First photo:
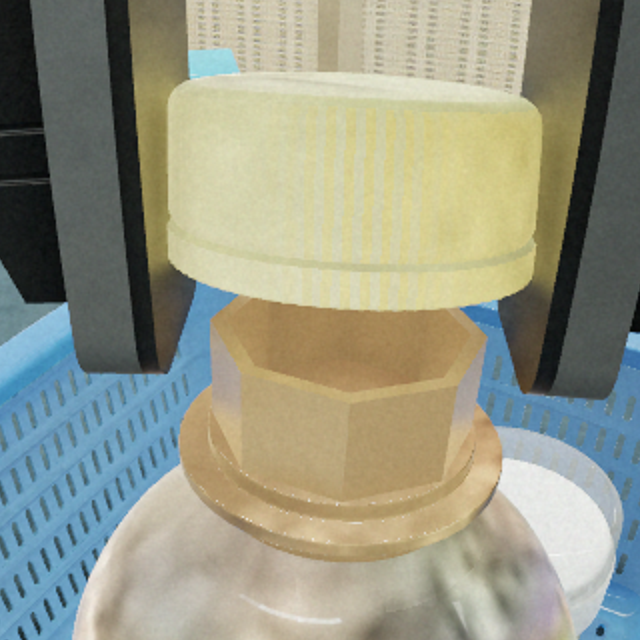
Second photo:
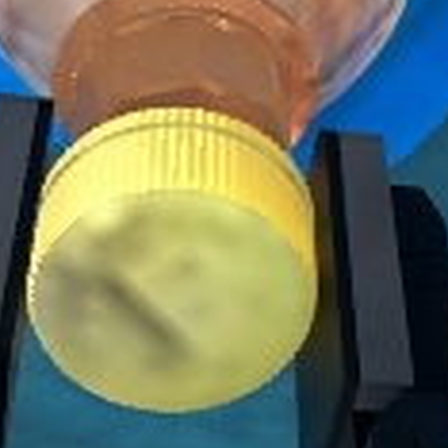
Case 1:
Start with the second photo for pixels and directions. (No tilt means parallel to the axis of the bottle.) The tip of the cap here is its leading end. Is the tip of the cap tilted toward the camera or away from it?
away
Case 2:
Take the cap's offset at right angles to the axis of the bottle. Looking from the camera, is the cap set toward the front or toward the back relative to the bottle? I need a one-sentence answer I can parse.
It is set toward the back.
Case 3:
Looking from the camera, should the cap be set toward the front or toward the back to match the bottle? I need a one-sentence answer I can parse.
It should be set toward the front.
